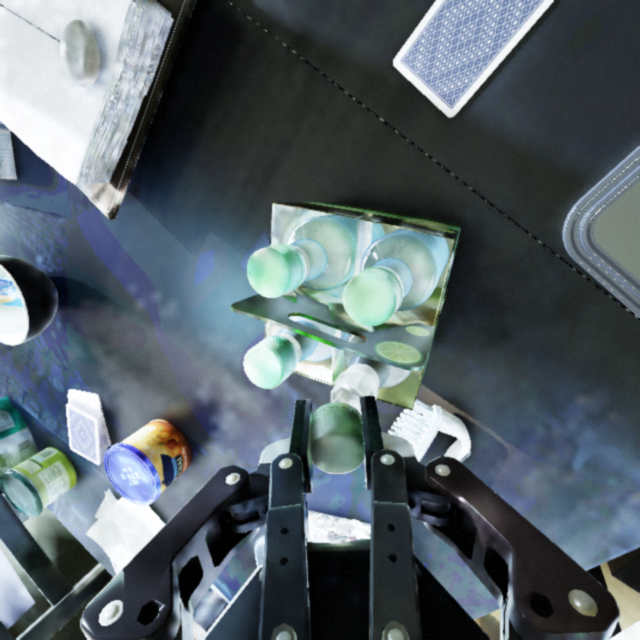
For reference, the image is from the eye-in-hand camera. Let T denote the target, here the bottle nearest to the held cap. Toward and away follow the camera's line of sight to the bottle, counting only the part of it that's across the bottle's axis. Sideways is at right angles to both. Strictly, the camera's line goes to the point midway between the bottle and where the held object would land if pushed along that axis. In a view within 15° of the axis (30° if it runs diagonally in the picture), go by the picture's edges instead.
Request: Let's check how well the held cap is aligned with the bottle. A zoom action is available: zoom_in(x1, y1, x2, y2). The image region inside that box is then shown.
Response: zoom_in(270, 360, 390, 480)
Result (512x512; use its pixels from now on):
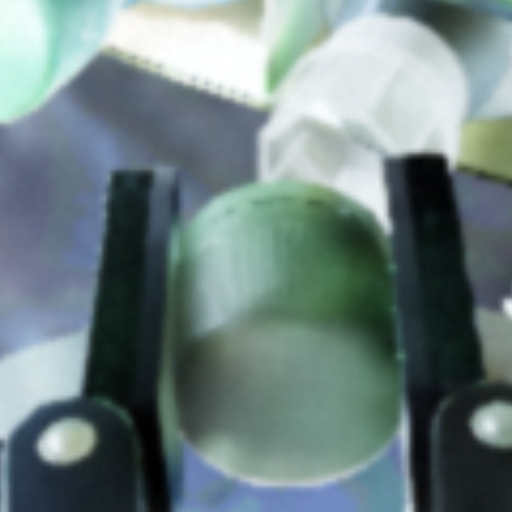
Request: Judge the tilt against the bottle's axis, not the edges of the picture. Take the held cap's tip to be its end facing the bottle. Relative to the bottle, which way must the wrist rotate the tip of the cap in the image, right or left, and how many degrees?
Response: Right, 22 degrees
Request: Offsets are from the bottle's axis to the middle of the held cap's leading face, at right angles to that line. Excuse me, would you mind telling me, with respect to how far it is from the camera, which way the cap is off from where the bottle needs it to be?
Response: Too far from the camera
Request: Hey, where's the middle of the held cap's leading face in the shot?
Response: (285, 267)
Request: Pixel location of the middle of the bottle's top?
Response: (334, 178)
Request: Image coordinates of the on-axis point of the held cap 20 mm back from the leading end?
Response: (288, 403)
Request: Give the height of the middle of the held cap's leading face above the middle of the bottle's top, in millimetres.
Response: 16.0 mm
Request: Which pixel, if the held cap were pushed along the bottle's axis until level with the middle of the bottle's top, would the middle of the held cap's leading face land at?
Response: (330, 196)
